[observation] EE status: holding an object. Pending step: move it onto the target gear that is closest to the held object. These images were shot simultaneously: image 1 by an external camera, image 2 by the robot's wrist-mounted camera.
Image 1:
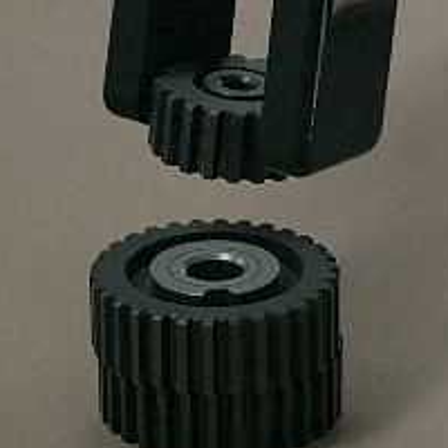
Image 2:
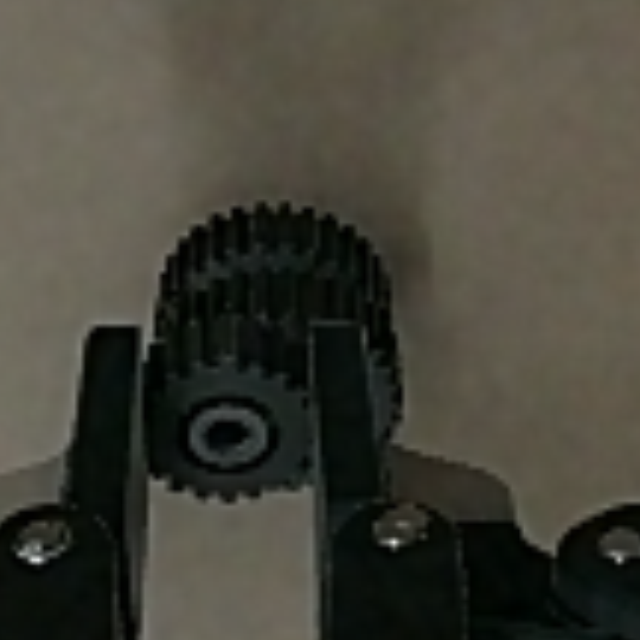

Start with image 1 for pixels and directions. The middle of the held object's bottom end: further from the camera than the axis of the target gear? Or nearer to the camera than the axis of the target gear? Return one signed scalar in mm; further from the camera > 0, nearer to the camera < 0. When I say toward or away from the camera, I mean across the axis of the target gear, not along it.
14.3
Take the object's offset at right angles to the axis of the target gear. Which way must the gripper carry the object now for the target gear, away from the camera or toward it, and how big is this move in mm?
Toward the camera, 14.3 mm.
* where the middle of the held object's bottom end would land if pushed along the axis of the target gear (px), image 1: (232, 221)
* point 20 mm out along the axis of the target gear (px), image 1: (213, 124)
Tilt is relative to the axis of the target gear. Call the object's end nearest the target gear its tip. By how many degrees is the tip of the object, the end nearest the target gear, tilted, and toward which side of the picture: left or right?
6° to the left
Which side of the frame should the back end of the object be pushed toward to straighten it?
Left
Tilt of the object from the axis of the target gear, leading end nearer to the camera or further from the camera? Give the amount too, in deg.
nearer, 1°
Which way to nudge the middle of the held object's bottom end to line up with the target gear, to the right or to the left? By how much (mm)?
left, 2.4 mm
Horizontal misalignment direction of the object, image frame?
right
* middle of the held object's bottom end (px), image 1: (232, 151)
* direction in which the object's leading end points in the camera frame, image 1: [-0.10, 0.88, 0.46]
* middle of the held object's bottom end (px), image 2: (225, 386)
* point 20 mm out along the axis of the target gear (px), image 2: (275, 519)
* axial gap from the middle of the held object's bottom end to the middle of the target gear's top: 10.1 mm
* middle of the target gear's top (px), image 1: (215, 267)
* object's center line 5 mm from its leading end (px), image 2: (226, 411)
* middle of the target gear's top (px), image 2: (277, 409)
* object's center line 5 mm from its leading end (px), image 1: (235, 116)
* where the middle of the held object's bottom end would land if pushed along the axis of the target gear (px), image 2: (228, 332)
